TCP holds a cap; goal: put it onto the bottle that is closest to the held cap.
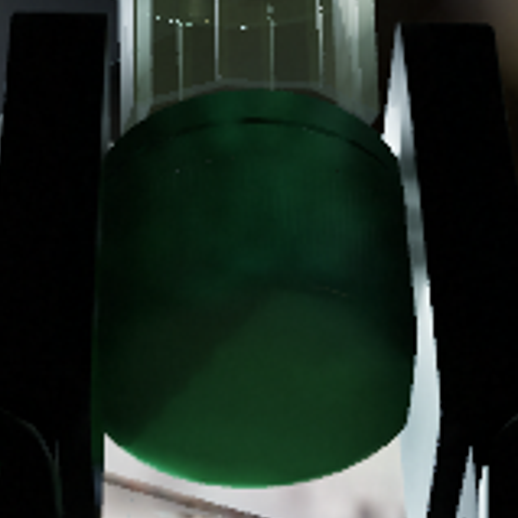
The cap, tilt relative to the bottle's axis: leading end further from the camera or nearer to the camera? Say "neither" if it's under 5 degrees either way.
further
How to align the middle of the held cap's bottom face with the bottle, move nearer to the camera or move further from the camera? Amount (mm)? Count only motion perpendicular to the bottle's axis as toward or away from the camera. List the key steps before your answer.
Leading end at x=249, y=205, bottle at x=248, y=125
Gap along the axis ≈ 6.4 mm
Pushed straight on, it lands at x=246, y=128
Its miss has a component of 2.7 px further from the camera
Scale that way ≈ 4.34 px/mm
Offset = 2.7 / 4.34 = 0.6 mm
Final answer: 0.6 mm nearer
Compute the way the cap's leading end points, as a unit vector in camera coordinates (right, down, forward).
[-0.03, -0.68, 0.73]
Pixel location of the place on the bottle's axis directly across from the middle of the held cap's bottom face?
x=250, y=202
